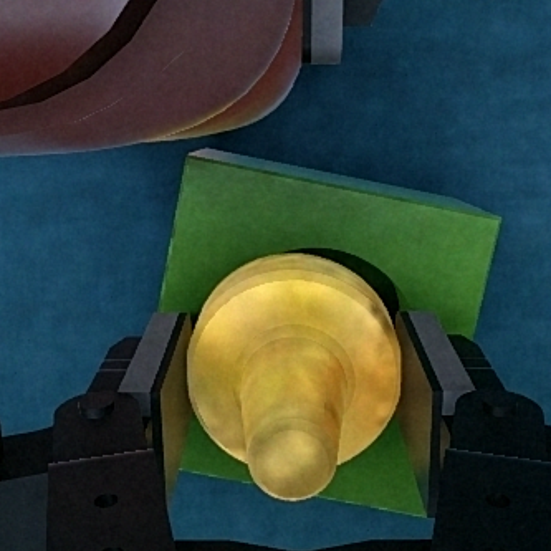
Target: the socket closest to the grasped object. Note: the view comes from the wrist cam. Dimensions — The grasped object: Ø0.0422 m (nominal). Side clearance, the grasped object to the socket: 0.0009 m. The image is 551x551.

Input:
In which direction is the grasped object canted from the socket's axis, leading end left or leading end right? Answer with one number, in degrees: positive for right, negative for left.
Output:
+1.4

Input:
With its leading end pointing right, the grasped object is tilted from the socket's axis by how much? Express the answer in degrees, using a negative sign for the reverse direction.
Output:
+1.4

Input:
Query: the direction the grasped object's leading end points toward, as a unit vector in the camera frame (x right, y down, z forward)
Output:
[0.03, -0.19, 0.98]

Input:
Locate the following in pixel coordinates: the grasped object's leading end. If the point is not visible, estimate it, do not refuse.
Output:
(293, 350)

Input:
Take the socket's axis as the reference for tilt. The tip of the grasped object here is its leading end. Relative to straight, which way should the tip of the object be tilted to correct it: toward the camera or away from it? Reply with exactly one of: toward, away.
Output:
away

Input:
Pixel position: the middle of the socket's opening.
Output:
(314, 351)

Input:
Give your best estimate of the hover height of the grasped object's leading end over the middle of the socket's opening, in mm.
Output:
1.5

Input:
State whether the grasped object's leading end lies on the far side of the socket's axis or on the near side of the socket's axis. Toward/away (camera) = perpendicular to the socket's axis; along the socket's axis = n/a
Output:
Near side

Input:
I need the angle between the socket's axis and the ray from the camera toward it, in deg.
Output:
16.7

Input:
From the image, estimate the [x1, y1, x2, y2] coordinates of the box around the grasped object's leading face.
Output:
[194, 251, 394, 443]

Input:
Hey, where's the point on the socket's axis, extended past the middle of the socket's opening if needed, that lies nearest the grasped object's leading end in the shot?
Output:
(315, 353)

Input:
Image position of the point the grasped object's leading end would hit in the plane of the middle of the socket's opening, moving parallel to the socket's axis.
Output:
(293, 348)
